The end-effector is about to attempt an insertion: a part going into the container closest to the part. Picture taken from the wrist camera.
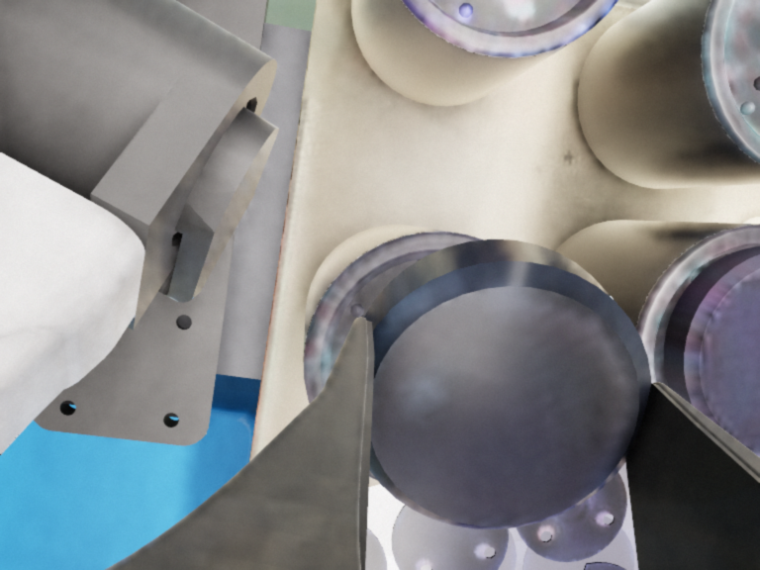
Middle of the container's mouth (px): [437, 365]
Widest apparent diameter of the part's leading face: 276 px
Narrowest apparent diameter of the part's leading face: 245 px
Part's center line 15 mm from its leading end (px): [501, 406]
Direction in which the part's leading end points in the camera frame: [-0.02, -0.34, 0.94]
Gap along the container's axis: 41.7 mm
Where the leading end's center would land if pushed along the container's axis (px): [450, 336]
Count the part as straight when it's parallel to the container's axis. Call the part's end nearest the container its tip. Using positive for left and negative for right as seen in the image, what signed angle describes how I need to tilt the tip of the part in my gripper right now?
4°
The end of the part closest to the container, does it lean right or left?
It leans right.
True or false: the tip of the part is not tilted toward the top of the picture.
False
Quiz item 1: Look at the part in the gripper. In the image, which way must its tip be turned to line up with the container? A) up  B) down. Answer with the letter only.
B
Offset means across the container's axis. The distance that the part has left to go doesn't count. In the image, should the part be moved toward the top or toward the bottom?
Bottom
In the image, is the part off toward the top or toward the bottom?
Top
